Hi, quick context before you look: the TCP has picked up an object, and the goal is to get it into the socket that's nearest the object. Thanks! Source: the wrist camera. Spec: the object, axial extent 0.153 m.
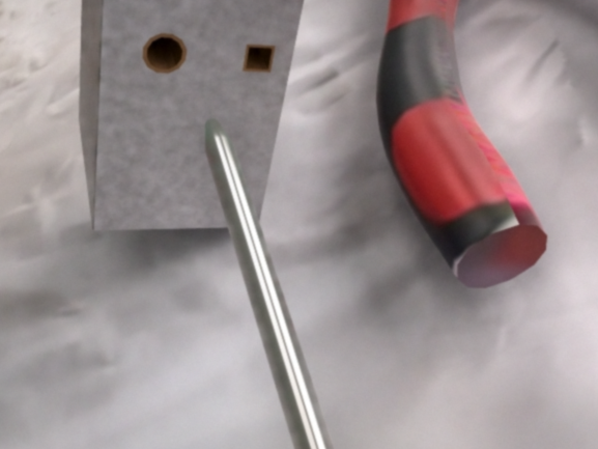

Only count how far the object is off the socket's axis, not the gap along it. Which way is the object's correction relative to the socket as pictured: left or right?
Left
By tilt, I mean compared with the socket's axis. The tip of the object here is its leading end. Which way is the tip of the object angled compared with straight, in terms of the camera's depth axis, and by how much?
Toward the camera, 9.8°
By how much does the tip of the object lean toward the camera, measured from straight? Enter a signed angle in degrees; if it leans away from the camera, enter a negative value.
9.8°
